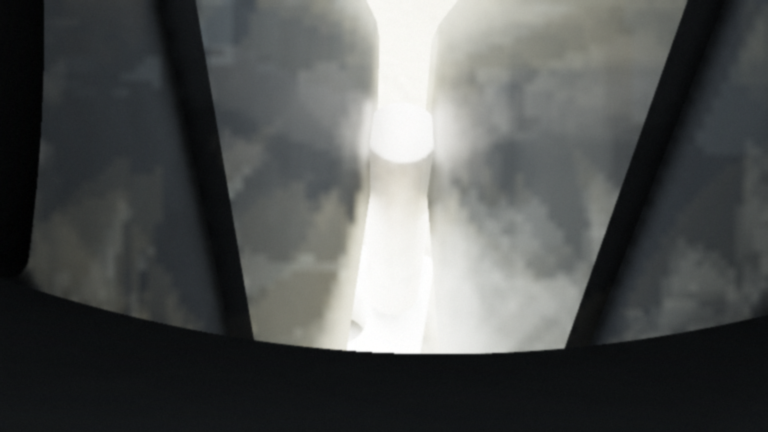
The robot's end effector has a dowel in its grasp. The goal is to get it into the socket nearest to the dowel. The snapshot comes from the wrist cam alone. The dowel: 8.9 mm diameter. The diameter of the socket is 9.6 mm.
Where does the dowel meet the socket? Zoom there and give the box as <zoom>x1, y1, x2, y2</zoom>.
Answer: <zoom>190, 80, 500, 390</zoom>
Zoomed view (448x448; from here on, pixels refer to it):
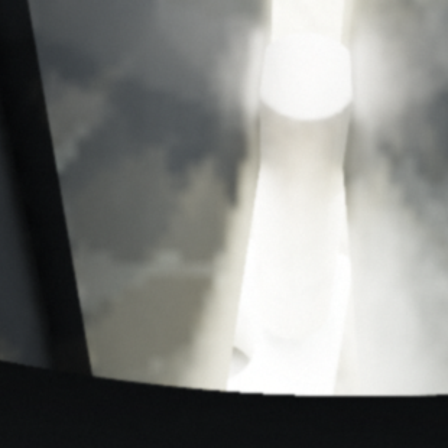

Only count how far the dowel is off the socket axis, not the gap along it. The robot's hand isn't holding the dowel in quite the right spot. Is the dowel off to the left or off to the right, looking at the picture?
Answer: It's off to the right.

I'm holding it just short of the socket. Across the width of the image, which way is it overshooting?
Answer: To the right.

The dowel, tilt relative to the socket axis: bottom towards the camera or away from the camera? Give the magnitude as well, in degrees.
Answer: 1 degree towards

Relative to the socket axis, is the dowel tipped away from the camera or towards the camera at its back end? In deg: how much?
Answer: 1 degree away

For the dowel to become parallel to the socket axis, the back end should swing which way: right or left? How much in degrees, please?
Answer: 0 degrees

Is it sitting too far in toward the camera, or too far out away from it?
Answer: Too far out away from it

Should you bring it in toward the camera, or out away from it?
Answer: In toward the camera

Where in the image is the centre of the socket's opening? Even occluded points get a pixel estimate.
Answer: (214, 339)

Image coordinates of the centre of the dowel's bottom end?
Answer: (293, 305)

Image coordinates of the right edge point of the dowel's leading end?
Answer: (330, 304)

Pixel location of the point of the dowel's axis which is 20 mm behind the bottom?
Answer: (297, 228)

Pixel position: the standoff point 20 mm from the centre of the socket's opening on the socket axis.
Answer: (208, 270)

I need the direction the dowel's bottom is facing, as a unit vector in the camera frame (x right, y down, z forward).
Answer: [-0.01, 0.48, 0.88]

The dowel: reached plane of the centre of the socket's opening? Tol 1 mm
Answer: no

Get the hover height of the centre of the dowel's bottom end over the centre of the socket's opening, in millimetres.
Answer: 3.6

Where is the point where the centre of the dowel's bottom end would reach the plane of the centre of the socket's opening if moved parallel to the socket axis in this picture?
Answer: (292, 316)
